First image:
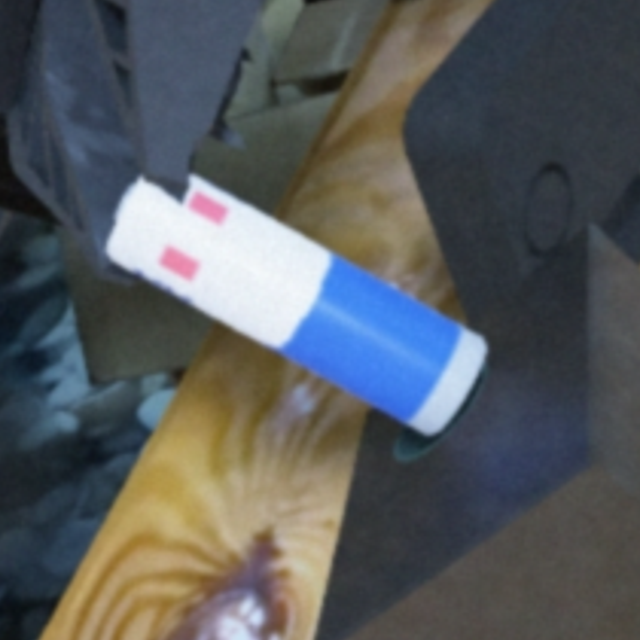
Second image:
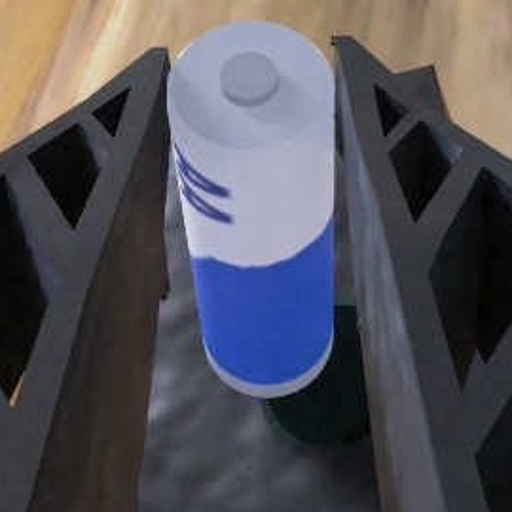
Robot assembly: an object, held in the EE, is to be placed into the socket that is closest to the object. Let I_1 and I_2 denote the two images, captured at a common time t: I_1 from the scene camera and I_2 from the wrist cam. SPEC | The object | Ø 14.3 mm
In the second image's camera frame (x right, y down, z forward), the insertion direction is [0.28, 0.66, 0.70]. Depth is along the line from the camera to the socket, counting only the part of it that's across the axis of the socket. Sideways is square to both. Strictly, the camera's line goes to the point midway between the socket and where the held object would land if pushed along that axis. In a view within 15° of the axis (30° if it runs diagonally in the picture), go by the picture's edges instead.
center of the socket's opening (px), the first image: (439, 409)
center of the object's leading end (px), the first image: (460, 390)
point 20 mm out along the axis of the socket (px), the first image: (332, 316)
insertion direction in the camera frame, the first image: [0.76, 0.58, 0.28]
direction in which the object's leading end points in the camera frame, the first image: [0.88, 0.47, 0.09]
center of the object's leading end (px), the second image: (268, 338)
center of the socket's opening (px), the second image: (335, 373)
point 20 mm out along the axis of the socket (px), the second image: (285, 288)
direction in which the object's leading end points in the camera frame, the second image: [0.04, 0.67, 0.74]
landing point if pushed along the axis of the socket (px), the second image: (274, 346)
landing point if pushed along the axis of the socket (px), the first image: (472, 400)
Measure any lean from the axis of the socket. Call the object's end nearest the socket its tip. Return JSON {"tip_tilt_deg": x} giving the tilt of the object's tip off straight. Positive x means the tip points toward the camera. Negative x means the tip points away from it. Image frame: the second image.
{"tip_tilt_deg": -8}
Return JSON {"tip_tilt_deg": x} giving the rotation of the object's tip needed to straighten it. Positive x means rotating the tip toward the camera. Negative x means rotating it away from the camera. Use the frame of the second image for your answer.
{"tip_tilt_deg": 8}
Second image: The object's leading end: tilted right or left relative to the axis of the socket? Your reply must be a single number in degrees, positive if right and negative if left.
-12
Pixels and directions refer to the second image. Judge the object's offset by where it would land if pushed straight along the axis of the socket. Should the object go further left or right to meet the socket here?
right
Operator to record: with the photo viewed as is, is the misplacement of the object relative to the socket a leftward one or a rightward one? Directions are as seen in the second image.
Leftward
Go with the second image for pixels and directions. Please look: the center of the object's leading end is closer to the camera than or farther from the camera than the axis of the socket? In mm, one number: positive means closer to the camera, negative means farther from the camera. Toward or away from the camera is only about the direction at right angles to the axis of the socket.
-7
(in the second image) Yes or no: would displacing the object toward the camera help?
Yes
